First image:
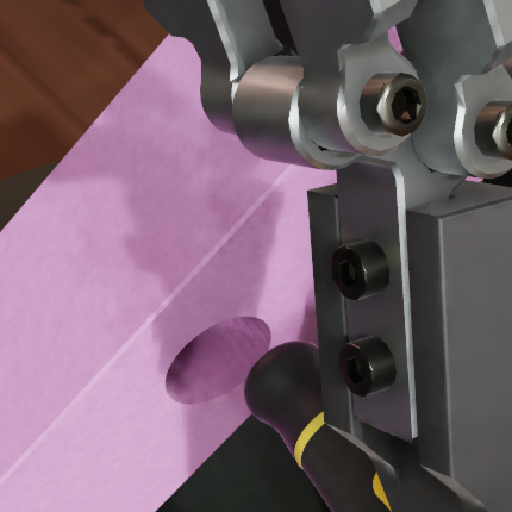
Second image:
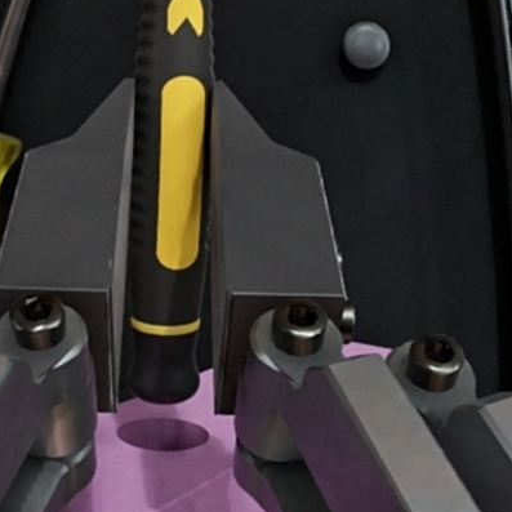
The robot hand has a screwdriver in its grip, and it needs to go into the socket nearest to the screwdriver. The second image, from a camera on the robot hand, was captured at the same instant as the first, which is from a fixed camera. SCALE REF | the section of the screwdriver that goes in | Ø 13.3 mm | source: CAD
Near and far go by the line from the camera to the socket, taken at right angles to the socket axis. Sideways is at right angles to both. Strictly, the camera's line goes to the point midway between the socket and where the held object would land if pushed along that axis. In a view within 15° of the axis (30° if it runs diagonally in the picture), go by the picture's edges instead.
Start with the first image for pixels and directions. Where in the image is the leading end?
(275, 368)
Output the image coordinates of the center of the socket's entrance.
(218, 361)
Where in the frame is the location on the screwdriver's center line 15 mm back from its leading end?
(338, 441)
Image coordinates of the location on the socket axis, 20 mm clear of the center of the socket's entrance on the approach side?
(290, 460)
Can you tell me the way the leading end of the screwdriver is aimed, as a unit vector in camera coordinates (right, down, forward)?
[-0.46, -0.59, 0.66]
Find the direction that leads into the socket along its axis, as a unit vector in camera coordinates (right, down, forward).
[-0.44, -0.66, 0.61]
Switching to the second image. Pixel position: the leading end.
(163, 395)
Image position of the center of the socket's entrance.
(163, 433)
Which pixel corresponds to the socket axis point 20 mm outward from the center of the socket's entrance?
(167, 334)
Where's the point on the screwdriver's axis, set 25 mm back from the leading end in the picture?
(167, 260)
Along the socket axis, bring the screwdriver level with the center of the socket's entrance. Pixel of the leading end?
(160, 452)
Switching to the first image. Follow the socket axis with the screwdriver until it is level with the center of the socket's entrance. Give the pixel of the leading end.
(234, 314)
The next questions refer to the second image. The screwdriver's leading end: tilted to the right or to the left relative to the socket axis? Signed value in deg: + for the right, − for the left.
1
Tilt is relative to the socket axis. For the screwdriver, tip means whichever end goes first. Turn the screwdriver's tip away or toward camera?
toward
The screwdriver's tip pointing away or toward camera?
away
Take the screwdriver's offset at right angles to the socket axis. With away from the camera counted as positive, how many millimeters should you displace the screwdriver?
9.8 mm
